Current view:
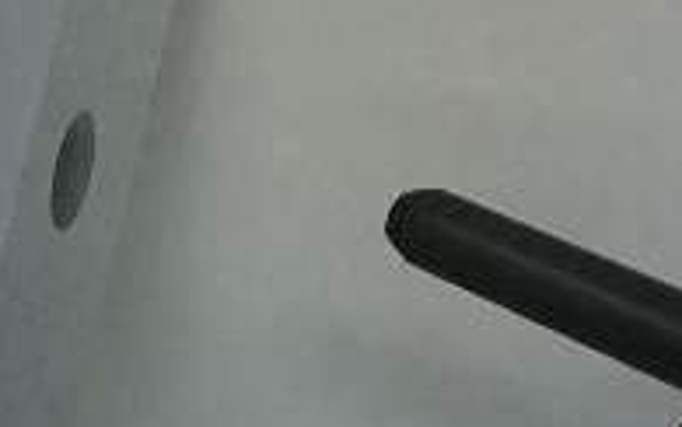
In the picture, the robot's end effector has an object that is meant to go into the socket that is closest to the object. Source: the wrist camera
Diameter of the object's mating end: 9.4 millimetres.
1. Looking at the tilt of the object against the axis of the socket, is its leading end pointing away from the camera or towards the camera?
Away
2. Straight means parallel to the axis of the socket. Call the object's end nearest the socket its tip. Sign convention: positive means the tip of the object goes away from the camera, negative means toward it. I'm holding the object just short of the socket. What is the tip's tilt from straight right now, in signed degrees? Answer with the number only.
5
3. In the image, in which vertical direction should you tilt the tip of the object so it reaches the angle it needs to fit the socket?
Down
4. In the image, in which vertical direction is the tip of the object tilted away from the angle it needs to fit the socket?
Up
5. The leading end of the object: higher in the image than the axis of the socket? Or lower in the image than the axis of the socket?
Higher
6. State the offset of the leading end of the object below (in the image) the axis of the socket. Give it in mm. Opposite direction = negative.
-2
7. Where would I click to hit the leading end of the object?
[390, 210]
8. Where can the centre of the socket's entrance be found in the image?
[73, 170]
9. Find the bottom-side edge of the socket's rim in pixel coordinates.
[60, 231]
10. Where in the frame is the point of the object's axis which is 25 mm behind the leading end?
[614, 309]
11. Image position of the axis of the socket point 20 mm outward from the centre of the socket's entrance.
[263, 204]
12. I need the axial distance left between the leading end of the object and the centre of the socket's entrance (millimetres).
33 mm
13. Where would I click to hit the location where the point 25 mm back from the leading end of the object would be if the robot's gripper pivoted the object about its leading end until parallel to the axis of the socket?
[632, 253]
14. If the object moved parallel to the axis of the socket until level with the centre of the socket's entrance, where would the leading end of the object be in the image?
[76, 155]
